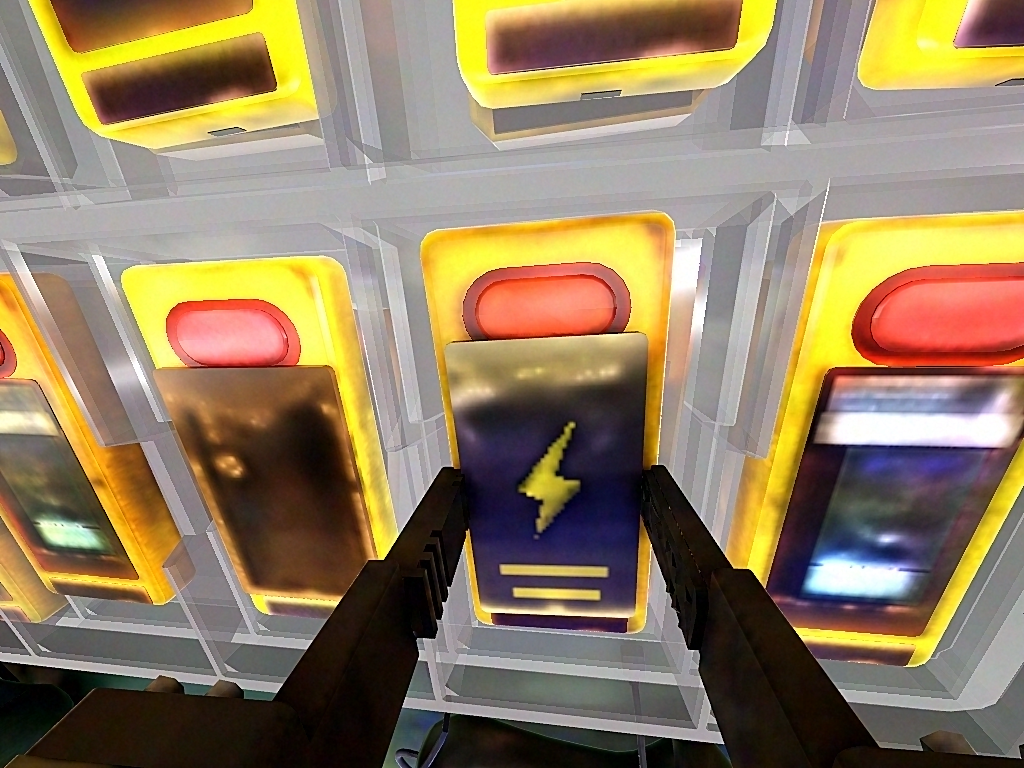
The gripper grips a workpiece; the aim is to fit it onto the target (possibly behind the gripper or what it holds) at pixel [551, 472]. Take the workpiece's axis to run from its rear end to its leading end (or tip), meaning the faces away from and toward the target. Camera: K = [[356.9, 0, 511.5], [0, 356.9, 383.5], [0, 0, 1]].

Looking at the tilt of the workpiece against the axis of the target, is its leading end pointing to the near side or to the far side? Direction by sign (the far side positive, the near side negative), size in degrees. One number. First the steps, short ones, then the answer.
If it were straight, the workpiece would be seen about 37° from end-on
It's seen about 36° from end-on
Its rear end leans 37 - 36 = 1° to the near side, so its leading end points to the far side
Answer: 1
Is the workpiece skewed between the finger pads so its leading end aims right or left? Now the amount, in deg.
Hard to tell from this view: probably between 5° left and 28° right. I'd look again from closer, or from another side.
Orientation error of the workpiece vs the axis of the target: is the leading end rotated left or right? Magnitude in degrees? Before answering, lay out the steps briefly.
Leading end at (550, 492)
10 mm back along its center line: (550, 516)
If it were straight, that would be at (549, 517)
The difference has a component of 0.7 px right
At about 4.0 px/mm, that's 0.7 / 4.0 = 0.2 mm
Its rear end leans asin(0.2 / 10) = 1° that way, so its leading end points left
Answer: 1° left
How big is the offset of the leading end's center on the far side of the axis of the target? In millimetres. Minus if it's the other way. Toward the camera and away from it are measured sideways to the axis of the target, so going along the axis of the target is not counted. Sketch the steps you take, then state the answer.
Leading end at (550, 492), target at (551, 472)
Gap along the axis ≈ 2.9 mm
Pushed straight on, it lands at (550, 485)
Its miss has a component of 13.8 px to the far side
Scale that way ≈ 2.98 px/mm
Offset = 13.8 / 2.98 = 4.6 mm
Answer: 4.6
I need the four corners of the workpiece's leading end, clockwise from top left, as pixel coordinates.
(445, 341), (646, 330), (633, 612), (482, 606)
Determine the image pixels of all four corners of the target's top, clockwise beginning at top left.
(414, 232), (680, 208), (645, 638), (475, 626)
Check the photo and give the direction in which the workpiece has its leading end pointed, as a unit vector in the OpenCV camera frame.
[0.10, -0.33, 0.94]
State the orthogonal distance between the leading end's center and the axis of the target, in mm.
4.6
